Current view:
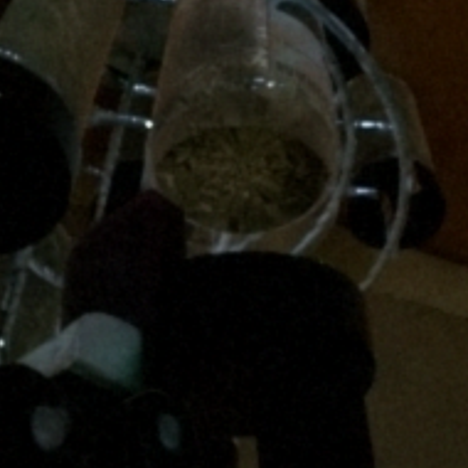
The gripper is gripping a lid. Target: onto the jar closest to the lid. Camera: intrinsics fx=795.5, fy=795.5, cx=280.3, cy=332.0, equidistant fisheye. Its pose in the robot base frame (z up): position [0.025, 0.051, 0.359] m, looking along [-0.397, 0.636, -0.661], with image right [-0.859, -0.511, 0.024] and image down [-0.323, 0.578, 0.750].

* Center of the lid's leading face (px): (241, 324)
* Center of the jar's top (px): (242, 170)
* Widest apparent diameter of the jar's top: 172 px
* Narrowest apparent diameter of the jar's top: 136 px
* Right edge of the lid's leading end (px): (368, 321)
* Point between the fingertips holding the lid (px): (218, 290)
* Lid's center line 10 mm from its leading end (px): (243, 376)
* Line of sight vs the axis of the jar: 37 deg
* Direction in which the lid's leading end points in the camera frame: [-0.07, -0.87, 0.49]
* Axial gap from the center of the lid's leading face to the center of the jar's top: 45 mm
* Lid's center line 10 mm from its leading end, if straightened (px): (240, 369)
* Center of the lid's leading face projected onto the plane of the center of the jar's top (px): (243, 170)
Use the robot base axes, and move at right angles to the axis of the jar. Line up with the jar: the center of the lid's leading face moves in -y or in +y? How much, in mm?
0 mm
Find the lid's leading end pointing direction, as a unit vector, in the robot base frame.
[0.14, -0.15, -0.98]
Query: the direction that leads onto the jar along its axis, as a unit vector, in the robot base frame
[0.00, 0.00, -1.00]
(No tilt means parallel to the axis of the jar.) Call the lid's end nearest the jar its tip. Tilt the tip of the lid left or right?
Right
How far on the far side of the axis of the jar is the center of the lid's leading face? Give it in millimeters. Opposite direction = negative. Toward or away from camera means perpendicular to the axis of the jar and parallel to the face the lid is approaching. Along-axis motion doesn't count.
0
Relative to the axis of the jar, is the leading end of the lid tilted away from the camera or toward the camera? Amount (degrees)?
Toward, 12 deg
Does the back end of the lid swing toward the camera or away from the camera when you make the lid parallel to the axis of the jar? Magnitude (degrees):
Toward, 12 deg
